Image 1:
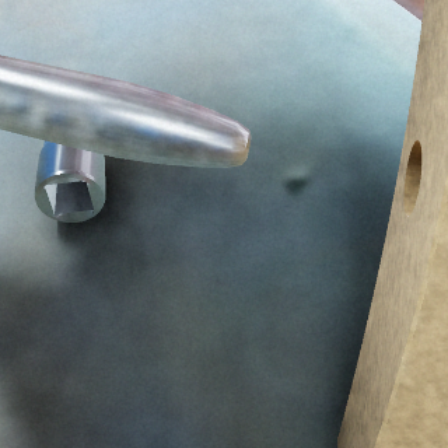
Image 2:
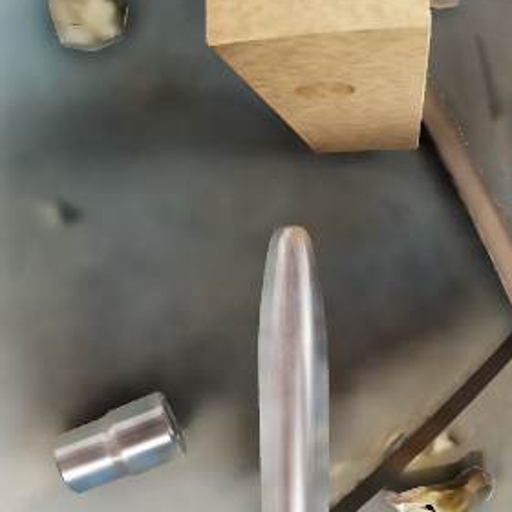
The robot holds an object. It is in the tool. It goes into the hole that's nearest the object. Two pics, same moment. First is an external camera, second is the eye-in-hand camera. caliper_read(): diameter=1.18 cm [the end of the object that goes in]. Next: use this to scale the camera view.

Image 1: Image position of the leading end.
(249, 148)
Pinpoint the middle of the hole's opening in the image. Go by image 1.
(412, 178)
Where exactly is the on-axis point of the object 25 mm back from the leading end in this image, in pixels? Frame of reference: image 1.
(119, 119)
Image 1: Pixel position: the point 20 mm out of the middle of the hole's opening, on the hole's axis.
(294, 163)
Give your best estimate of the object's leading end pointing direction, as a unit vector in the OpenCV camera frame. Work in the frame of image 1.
[0.97, 0.22, -0.04]
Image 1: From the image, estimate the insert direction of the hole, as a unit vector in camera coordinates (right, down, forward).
[0.99, 0.13, -0.08]
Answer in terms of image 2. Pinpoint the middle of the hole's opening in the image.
(324, 90)
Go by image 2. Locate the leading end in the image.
(290, 227)
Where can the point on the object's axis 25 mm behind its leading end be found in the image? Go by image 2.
(292, 347)
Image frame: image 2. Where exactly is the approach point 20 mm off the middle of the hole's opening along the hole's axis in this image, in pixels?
(328, 184)
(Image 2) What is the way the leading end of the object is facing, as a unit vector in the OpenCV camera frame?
[-0.01, -1.00, 0.04]
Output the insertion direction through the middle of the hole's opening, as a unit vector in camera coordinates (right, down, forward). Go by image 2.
[-0.03, -1.00, -0.06]
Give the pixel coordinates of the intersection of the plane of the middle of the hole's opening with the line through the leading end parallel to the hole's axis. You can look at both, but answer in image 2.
(286, 95)
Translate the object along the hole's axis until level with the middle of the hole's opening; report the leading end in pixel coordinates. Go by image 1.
(404, 168)
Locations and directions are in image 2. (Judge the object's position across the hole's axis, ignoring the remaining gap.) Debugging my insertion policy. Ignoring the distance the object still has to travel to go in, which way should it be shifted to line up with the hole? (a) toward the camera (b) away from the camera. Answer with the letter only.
a
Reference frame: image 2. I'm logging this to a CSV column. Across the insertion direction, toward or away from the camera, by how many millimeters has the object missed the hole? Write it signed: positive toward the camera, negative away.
-2.3
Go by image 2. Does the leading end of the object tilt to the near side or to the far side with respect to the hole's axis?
Far side
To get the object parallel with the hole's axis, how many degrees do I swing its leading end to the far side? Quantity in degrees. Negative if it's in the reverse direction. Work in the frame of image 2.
-6
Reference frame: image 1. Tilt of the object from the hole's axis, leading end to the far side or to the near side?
Far side
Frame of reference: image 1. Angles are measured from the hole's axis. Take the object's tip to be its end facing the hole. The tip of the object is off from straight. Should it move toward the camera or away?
toward
